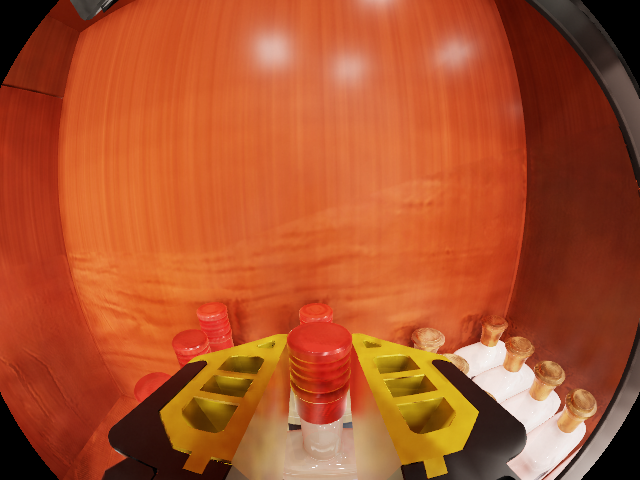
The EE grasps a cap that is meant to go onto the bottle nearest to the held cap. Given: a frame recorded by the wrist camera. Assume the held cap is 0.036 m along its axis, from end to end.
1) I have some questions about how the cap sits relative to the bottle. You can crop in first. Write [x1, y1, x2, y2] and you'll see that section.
[240, 310, 380, 450]
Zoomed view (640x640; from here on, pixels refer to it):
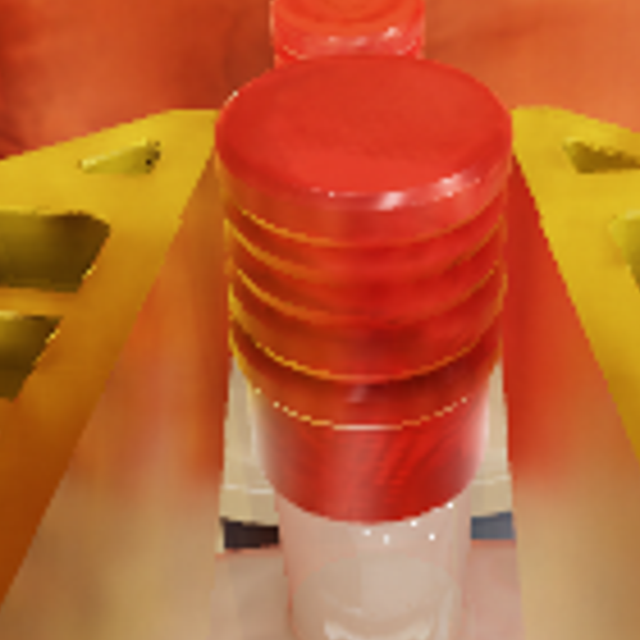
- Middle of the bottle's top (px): [372, 456]
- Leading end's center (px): [369, 443]
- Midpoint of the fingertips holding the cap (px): [364, 158]
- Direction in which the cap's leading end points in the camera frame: [0.02, 0.99, 0.15]
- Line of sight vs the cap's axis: 42°
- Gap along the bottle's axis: 0.15 cm
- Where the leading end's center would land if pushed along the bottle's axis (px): [370, 453]
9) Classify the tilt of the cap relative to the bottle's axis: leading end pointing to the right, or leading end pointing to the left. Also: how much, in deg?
1° left
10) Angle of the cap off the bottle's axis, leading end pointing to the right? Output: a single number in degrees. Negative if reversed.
-1
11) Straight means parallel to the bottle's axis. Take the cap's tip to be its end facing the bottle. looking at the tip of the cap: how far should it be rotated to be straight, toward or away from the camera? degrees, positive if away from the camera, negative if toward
+4°
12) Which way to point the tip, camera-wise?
Away from the camera.
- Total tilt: 4°
